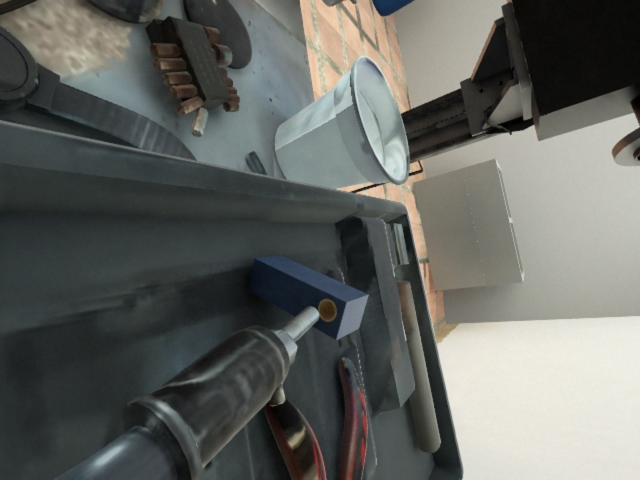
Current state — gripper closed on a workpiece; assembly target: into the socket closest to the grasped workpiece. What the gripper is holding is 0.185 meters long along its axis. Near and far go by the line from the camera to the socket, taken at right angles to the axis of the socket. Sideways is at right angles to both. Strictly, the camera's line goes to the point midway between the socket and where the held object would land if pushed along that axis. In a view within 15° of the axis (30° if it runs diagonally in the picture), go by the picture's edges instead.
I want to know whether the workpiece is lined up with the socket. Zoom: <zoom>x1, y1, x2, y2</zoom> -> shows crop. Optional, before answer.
<zoom>260, 260, 360, 360</zoom>
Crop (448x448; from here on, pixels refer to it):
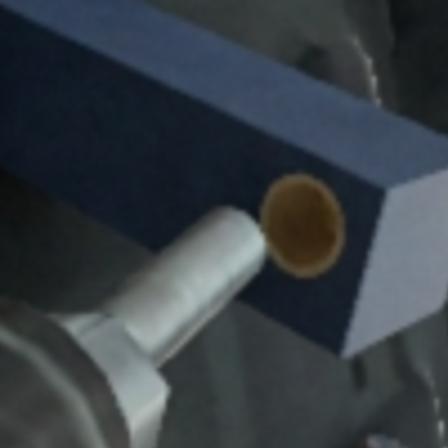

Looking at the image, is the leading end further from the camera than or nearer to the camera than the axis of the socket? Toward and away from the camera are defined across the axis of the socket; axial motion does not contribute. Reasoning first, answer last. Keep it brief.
Leading end at (235, 239), socket at (301, 225)
Gap along the axis ≈ 14.9 mm
Pushed straight in, it lands at (314, 212)
Its miss has a component of 16.2 px nearer to the camera
Scale that way ≈ 7.54 px/mm
Offset = 16.2 / 7.54 = 2.1 mm
Answer: Nearer
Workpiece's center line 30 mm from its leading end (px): (60, 389)
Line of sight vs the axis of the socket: 35°
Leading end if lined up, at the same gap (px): (222, 253)
